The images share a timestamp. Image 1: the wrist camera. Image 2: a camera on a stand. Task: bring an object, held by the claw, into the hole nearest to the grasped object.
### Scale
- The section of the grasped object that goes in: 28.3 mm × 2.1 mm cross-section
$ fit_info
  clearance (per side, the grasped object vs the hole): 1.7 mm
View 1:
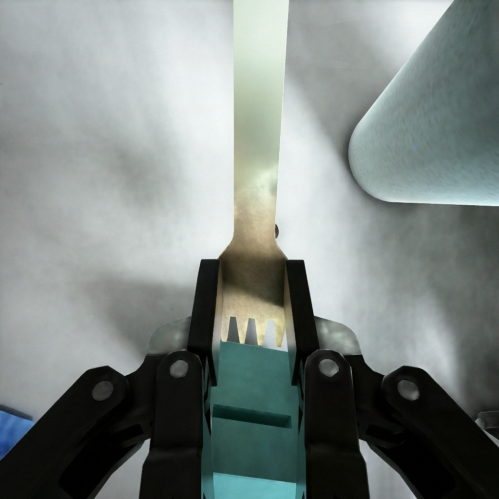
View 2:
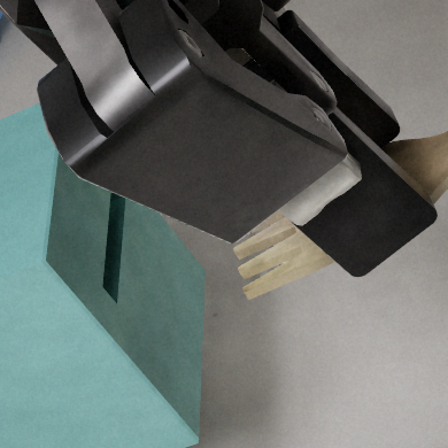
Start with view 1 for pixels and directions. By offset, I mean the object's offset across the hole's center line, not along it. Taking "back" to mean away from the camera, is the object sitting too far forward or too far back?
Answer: too far back

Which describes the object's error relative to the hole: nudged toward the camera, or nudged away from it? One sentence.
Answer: It's nudged away from the camera.

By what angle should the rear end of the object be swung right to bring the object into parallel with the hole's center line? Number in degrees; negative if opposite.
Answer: 13

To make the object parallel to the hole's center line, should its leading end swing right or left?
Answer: Left

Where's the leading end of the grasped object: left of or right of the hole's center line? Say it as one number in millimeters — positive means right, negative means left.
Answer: -11

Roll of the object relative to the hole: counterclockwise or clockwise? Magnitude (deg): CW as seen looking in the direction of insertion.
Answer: 7° clockwise

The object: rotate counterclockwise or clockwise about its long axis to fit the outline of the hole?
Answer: Counterclockwise

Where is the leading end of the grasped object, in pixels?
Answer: (251, 342)

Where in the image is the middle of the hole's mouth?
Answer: (252, 416)

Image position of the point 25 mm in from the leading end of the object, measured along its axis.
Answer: (252, 294)

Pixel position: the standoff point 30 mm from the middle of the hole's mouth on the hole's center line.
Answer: (273, 366)

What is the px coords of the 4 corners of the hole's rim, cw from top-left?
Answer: (213, 403), (290, 415), (292, 428), (212, 416)

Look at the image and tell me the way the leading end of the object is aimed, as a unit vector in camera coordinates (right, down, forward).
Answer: [-0.02, 0.87, 0.49]

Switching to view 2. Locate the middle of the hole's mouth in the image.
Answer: (114, 239)

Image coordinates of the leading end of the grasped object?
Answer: (238, 263)

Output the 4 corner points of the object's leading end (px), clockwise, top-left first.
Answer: (228, 228), (233, 235), (248, 300), (243, 293)

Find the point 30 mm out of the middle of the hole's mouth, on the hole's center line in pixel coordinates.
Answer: (243, 189)

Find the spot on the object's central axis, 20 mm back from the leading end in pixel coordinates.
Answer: (323, 220)

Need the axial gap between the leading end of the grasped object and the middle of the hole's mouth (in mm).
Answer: 17

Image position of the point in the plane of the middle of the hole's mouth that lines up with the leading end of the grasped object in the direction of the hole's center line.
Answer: (169, 289)

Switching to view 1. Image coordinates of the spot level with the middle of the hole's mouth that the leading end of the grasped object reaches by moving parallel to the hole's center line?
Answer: (242, 368)
